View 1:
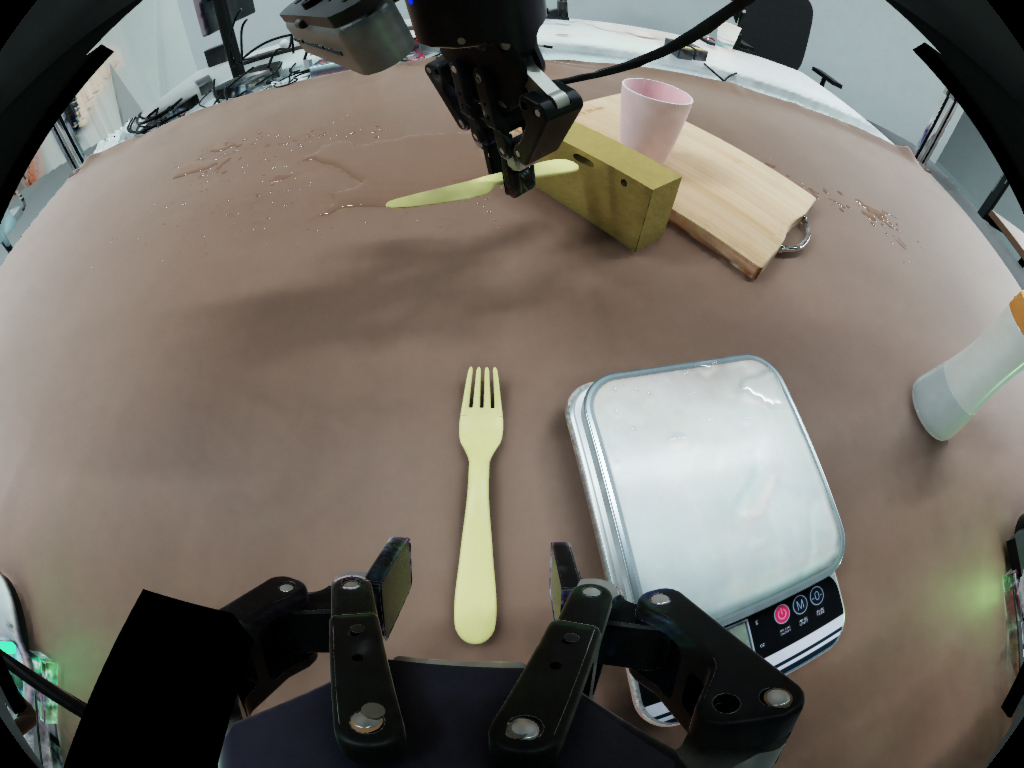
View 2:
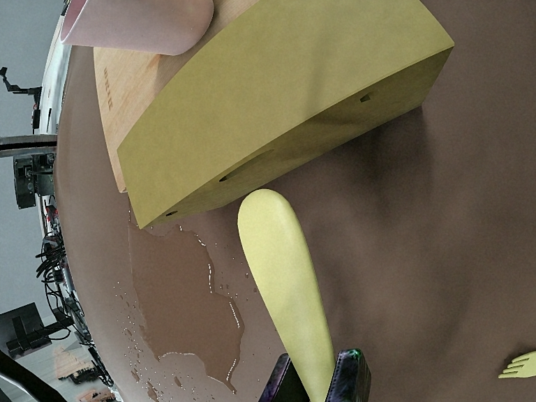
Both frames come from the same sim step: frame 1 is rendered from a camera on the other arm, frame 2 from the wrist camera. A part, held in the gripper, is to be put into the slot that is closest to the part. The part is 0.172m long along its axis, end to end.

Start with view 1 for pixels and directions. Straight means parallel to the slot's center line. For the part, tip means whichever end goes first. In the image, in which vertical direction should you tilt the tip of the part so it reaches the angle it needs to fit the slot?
Up
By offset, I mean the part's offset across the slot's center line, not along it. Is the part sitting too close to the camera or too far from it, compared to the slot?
Too far
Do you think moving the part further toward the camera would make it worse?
No
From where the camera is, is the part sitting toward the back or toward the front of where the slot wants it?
back
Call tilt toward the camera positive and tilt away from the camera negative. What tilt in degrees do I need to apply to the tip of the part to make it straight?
+6°
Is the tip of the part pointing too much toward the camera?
No
